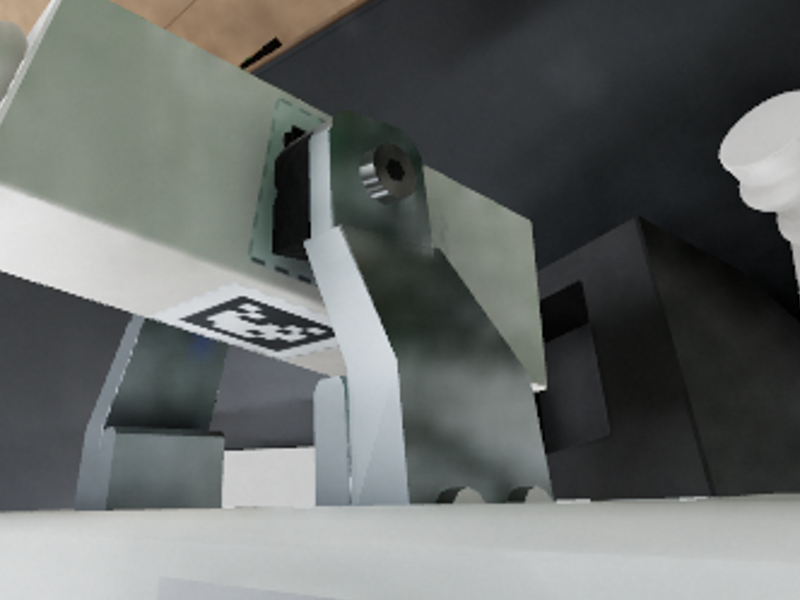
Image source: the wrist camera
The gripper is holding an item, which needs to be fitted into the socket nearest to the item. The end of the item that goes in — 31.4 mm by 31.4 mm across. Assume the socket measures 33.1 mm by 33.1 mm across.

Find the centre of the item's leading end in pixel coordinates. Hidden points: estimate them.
(477, 313)

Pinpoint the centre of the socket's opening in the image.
(539, 373)

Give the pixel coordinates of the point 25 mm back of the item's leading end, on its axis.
(385, 275)

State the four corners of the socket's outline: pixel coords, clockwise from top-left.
(487, 327), (581, 278), (610, 434), (497, 470)

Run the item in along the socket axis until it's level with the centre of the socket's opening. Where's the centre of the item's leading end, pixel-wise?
(587, 362)

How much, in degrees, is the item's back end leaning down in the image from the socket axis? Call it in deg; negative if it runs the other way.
1

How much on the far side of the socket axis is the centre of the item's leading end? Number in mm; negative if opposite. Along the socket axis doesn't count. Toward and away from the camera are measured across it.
-12.7

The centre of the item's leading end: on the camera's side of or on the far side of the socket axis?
Camera's side

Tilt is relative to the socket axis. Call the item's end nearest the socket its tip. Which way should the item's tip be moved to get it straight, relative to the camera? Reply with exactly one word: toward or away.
toward

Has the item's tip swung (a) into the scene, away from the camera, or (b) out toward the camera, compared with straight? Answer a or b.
a

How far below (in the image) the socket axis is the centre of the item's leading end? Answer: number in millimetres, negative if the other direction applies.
-6.0

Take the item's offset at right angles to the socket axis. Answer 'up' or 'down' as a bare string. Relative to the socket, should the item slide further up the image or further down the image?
down

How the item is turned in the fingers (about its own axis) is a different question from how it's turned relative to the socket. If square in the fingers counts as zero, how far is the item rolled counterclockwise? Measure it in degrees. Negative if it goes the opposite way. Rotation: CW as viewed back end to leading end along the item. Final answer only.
-1

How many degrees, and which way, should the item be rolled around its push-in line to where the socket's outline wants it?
8° counterclockwise.

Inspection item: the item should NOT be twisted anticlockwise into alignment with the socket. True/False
False

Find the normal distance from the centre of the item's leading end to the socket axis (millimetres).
14.1
